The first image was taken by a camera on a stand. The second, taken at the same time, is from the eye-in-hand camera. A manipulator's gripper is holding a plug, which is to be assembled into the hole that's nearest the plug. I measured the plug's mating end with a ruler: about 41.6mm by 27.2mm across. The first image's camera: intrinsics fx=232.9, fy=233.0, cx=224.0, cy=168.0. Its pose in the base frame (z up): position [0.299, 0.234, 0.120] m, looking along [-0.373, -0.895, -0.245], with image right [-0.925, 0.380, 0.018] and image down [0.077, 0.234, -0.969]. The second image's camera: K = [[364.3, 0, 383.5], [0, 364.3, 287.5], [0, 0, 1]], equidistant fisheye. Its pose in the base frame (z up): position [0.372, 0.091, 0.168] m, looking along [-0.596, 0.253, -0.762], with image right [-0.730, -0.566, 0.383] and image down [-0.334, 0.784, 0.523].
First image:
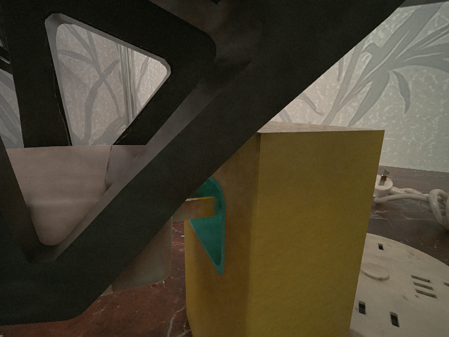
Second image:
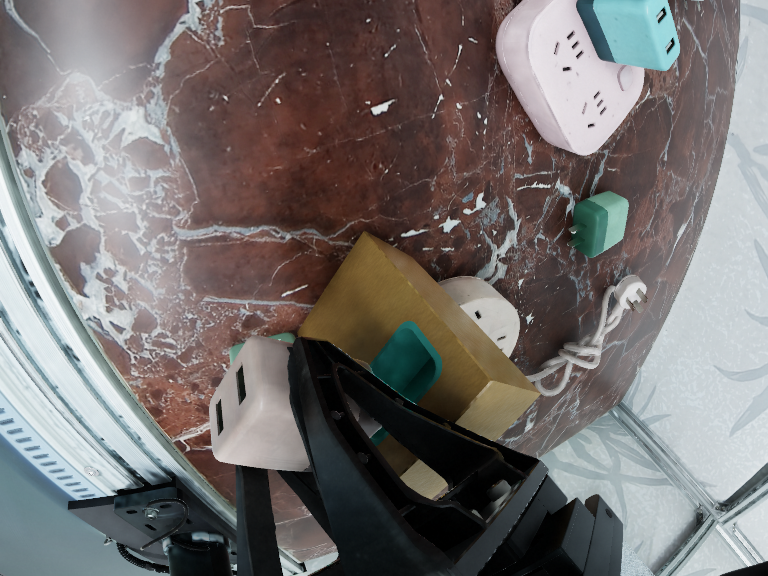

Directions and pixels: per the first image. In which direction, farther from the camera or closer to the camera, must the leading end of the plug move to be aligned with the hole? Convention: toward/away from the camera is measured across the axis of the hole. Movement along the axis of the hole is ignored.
farther
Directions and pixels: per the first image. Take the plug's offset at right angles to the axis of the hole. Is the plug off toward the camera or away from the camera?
toward the camera
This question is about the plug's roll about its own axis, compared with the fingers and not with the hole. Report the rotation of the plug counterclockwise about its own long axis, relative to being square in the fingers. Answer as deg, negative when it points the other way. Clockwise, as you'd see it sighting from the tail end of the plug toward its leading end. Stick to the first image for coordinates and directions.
-1.9
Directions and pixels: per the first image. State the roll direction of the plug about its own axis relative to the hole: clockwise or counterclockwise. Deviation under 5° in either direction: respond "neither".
clockwise
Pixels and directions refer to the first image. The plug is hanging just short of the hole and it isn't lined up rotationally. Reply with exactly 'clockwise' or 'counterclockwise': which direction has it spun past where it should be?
clockwise
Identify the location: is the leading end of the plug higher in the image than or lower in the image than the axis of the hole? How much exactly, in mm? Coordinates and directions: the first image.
higher, 3.3 mm
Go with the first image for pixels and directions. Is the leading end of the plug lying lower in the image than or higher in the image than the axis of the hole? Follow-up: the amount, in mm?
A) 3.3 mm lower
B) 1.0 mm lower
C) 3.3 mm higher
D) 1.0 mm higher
C
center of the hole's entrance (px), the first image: (201,207)
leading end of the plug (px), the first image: (211,196)
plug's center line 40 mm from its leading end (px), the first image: (67,210)
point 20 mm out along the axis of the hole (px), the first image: (146,215)
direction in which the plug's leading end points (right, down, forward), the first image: [0.92, -0.05, 0.38]
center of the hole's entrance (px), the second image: (389,384)
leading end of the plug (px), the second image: (380,422)
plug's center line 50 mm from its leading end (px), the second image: (261,406)
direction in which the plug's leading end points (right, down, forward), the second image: [0.72, 0.32, 0.62]
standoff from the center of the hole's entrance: 0.2 mm
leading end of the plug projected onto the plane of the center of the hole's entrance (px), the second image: (380,422)
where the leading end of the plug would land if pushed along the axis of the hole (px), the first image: (212,196)
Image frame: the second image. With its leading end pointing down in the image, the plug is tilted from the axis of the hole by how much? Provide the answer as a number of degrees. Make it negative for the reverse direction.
-1.2
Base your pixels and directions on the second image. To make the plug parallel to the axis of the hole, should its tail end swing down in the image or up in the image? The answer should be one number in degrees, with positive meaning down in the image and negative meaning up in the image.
-1.2
